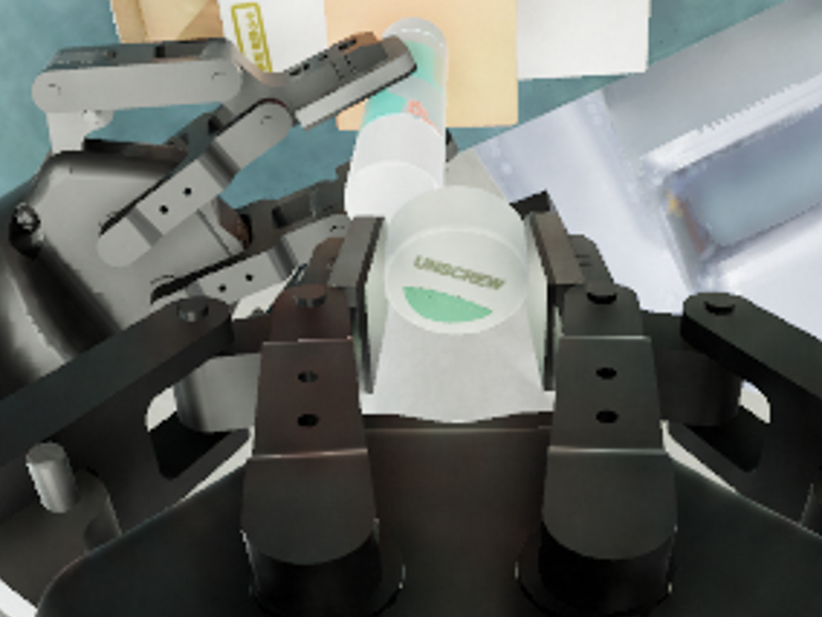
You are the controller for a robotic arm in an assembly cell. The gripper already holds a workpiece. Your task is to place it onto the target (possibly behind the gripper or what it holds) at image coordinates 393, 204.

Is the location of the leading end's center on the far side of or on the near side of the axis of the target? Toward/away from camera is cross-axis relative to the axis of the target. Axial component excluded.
near side
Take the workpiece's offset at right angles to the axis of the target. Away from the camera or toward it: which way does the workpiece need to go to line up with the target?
away
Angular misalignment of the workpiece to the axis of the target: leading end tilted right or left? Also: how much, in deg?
left, 1 degree
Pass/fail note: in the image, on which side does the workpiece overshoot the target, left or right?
Right
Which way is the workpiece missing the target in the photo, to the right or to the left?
It's missing it to the right.
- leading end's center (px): (456, 243)
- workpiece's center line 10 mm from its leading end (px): (456, 272)
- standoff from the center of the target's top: 17.9 mm
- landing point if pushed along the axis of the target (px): (456, 197)
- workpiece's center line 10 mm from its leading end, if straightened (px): (455, 272)
